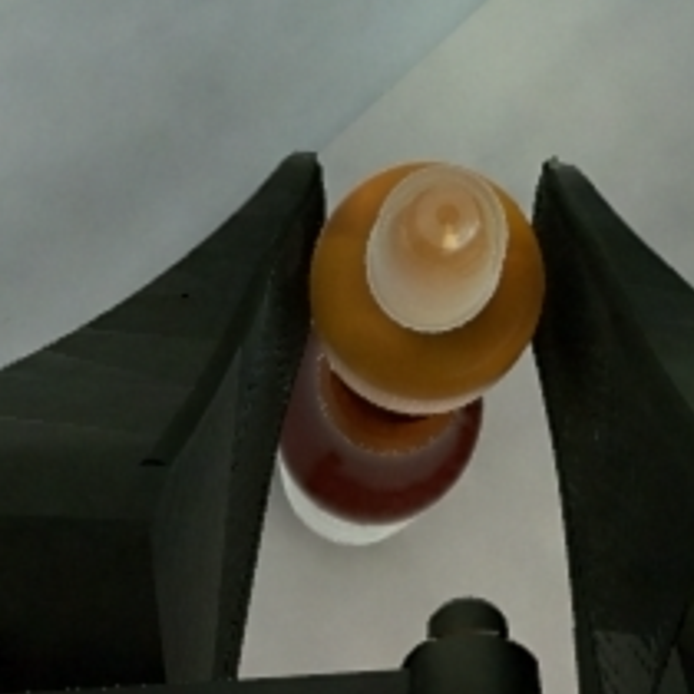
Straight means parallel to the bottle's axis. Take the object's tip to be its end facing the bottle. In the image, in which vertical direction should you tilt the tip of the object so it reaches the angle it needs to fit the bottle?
Down
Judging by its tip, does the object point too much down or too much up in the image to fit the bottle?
up
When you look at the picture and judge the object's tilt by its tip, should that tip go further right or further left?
The tip should go further left.
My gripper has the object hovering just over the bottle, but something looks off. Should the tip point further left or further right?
Further left.
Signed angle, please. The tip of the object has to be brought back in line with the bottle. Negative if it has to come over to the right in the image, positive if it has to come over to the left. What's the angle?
4°
